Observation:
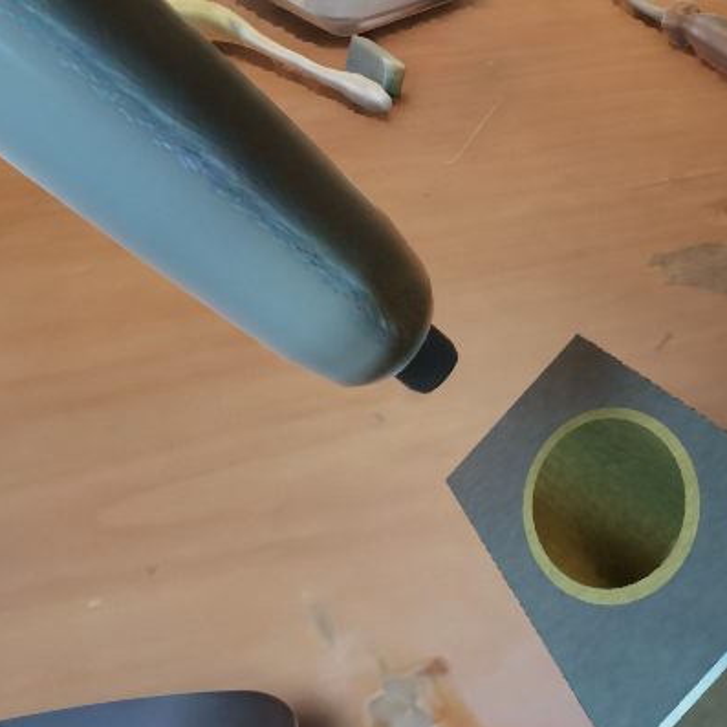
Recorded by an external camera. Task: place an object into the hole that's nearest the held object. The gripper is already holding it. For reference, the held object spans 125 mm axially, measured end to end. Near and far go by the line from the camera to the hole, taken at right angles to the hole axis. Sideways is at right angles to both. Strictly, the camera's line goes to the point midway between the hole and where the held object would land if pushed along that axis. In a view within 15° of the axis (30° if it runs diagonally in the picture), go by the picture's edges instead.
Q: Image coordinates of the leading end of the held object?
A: (439, 372)

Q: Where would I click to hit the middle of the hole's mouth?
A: (601, 495)

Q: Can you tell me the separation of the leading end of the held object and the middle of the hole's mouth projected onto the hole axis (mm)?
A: 24.7 mm

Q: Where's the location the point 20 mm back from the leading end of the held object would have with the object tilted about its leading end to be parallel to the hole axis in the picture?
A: (294, 249)

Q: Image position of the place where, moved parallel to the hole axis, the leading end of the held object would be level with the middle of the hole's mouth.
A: (577, 489)

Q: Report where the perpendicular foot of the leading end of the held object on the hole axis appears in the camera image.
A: (460, 374)

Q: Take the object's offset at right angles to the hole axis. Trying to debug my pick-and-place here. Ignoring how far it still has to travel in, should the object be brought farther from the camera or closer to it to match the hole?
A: Closer

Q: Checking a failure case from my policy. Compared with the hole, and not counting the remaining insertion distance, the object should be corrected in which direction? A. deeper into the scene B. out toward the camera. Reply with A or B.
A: B
